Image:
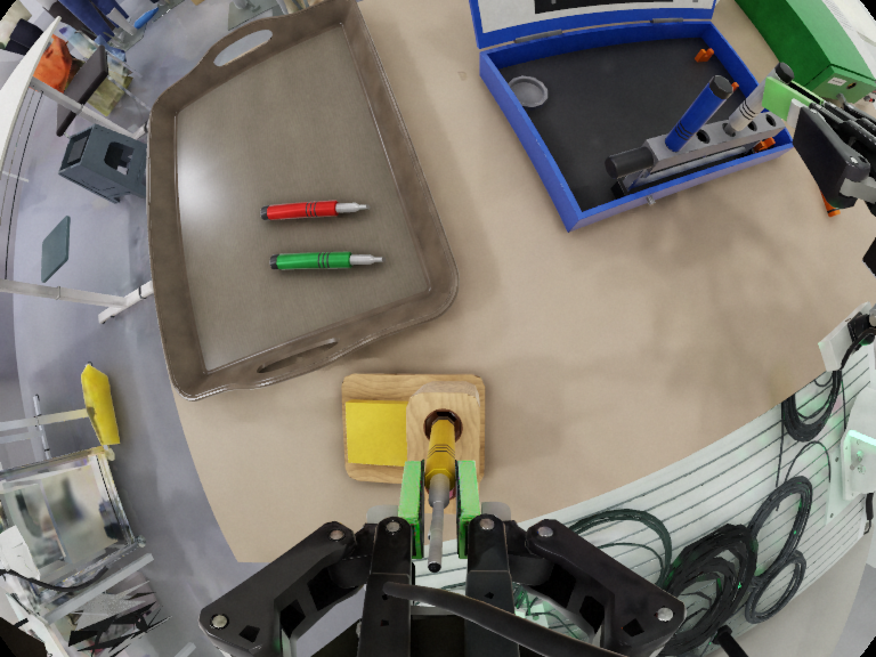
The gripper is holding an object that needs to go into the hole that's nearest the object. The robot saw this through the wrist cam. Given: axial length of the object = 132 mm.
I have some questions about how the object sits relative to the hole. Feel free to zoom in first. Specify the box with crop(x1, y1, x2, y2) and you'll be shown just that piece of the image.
crop(390, 370, 510, 490)
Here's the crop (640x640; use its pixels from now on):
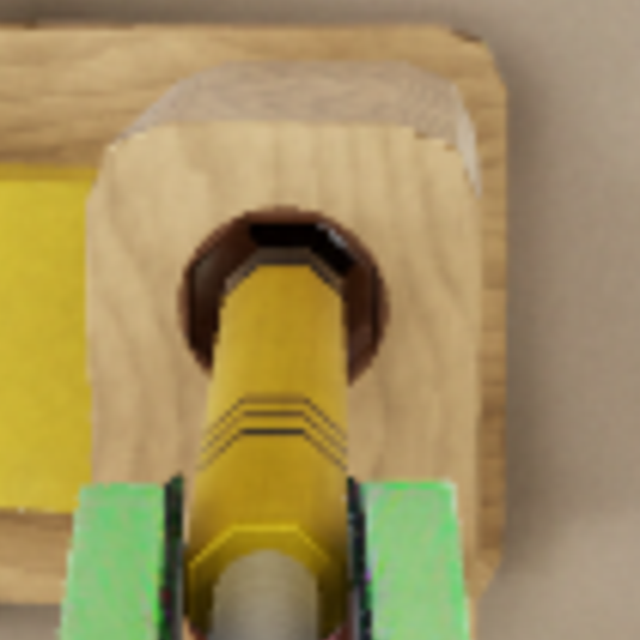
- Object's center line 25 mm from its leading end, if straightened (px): (265, 356)
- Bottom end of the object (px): (284, 299)
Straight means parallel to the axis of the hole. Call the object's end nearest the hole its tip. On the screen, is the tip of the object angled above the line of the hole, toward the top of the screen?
Yes
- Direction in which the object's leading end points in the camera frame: [0.03, -0.06, 1.00]
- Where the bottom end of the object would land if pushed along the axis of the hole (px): (287, 292)
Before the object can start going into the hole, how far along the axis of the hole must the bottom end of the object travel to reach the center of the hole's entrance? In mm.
Can't tell exactly when looking along the axis: roughly 0 to 23 mm. A look from the side would settle it.
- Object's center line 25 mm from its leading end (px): (280, 375)
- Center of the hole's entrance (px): (282, 308)
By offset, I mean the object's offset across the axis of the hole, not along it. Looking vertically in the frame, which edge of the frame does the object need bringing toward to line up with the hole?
The bottom edge
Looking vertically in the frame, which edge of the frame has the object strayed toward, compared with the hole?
The top edge
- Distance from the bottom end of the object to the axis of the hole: 2.0 mm
